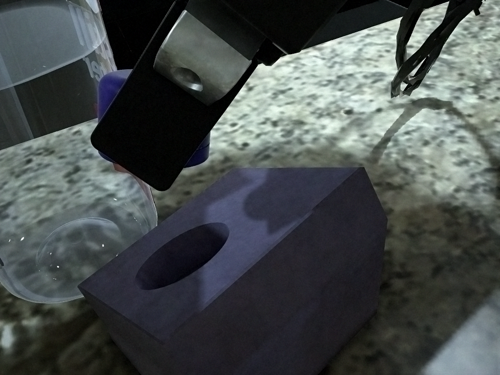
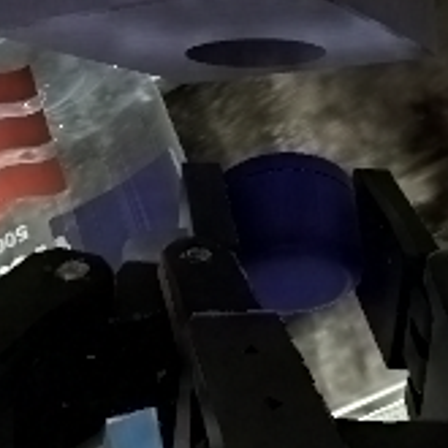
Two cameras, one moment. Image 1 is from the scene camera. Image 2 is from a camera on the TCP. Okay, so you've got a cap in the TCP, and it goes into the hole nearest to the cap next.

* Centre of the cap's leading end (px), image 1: (154, 153)
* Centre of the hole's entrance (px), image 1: (182, 254)
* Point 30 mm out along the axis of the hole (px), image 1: (129, 169)
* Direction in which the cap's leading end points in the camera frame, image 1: [-0.09, 0.94, 0.33]
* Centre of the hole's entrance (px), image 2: (255, 54)
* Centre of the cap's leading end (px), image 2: (282, 193)
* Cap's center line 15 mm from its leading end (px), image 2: (287, 258)
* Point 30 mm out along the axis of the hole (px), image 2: (256, 187)
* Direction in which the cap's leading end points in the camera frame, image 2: [0.01, -0.72, 0.69]
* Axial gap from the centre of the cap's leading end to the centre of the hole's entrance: 31.6 mm
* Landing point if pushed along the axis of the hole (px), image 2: (279, 45)
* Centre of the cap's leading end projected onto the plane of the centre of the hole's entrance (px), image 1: (210, 246)

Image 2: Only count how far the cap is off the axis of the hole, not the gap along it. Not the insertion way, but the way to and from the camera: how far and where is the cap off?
9.3 mm too close to the camera

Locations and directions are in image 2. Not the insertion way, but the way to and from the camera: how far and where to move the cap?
9.3 mm farther from the camera

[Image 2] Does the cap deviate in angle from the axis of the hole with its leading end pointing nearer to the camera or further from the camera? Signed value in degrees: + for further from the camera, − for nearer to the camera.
32

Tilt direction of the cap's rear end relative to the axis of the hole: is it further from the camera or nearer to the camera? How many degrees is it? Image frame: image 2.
32° nearer

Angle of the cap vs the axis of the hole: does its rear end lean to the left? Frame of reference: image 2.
No
